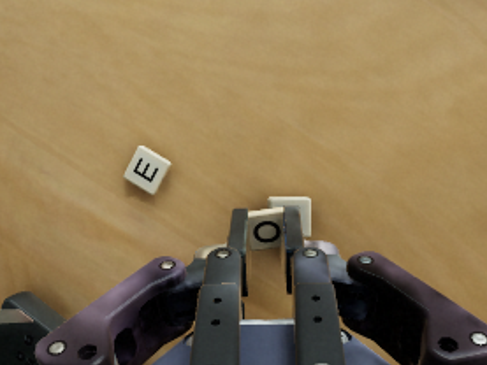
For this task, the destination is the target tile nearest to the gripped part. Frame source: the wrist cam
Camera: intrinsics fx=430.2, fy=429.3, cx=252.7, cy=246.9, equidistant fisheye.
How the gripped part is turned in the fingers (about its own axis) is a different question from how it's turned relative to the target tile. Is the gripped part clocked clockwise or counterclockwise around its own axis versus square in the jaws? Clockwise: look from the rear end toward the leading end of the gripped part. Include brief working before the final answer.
Across its leading end, its midline runs from [246, 230] to [287, 224]
Square in the fingers, that would run from [245, 227] to [288, 227]
So it's rolled about 8° counterclockwise
=> counterclockwise
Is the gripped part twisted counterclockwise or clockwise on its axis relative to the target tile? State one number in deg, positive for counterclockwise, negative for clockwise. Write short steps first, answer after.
Across its leading end, its midline runs from [246, 230] to [287, 224]
Matched to the target tile, that would run from [245, 228] to [288, 226]
So it's rolled about 7° counterclockwise
=> 7
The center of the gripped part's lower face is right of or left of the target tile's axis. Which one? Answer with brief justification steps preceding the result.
Leading end at [266, 227], target tile at [290, 218]
Gap along the axis ≈ 7.8 mm
Pushed straight on, it lands at [268, 223]
Its miss has a component of 22.3 px left
Scale that way ≈ 2.17 px/mm
Offset = 22.3 / 2.17 = 10.3 mm
=> left
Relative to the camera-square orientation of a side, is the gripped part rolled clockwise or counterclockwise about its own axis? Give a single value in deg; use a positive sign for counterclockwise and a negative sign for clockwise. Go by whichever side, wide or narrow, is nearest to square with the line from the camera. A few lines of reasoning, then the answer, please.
Across its leading end, its midline runs from [246, 230] to [287, 224]
Square to the camera, that would run from [245, 227] to [288, 227]
So it's rolled about 8° counterclockwise
=> 8
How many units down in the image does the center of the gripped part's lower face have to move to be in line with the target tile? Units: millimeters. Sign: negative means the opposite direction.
-2.8
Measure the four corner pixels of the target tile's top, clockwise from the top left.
[269, 198], [311, 198], [311, 238], [270, 238]
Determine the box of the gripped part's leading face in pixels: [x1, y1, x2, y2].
[242, 205, 290, 247]
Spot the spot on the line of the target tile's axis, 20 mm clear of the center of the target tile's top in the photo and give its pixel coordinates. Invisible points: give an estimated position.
[289, 228]
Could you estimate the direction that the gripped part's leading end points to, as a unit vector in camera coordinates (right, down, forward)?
[0.02, -0.53, 0.85]
